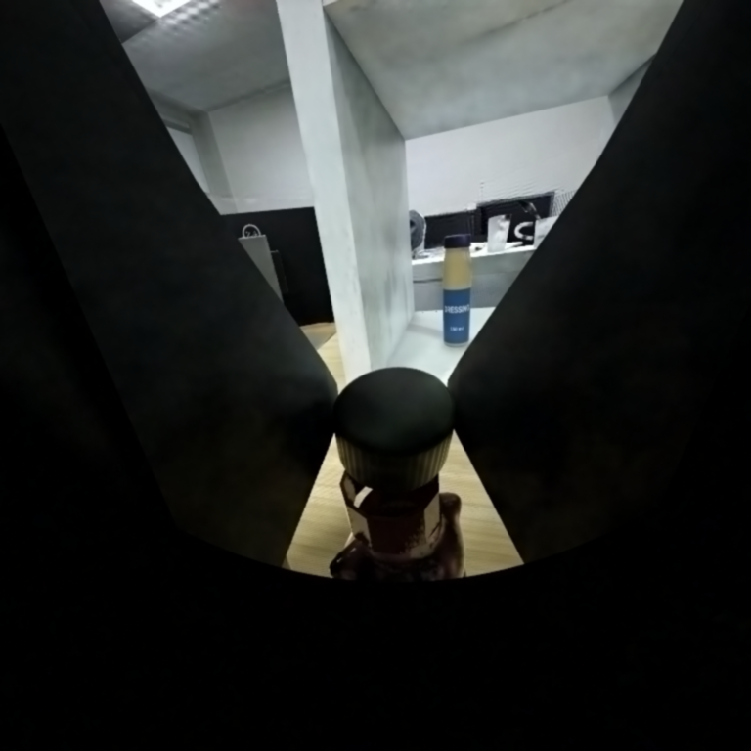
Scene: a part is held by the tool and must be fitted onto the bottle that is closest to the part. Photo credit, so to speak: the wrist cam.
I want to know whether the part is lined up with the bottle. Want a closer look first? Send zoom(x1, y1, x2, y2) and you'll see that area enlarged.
zoom(260, 340, 480, 560)
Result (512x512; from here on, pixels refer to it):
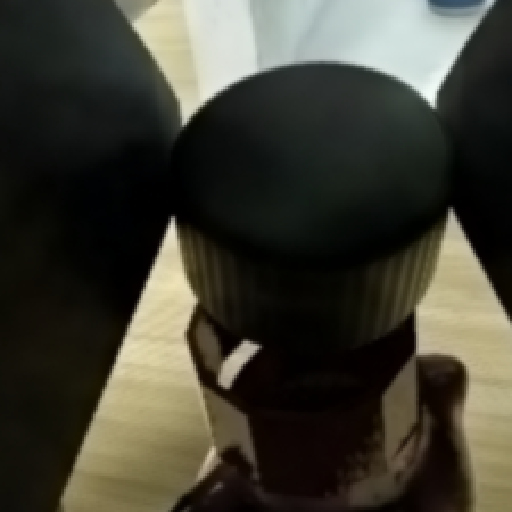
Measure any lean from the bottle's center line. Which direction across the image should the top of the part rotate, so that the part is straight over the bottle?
Left
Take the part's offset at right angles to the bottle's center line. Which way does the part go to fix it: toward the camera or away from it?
Toward the camera, 7.5 mm.
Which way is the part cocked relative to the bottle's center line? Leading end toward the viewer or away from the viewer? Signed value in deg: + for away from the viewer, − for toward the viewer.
16.0
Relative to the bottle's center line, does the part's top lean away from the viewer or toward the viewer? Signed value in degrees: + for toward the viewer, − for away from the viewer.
16.0
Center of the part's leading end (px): (309, 231)
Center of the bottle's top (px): (299, 317)
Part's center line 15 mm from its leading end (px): (308, 166)
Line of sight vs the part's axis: 34.8°
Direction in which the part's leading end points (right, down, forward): [0.05, 0.74, 0.67]
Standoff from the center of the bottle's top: 9.3 mm
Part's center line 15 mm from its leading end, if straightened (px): (300, 147)
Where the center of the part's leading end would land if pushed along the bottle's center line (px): (314, 278)
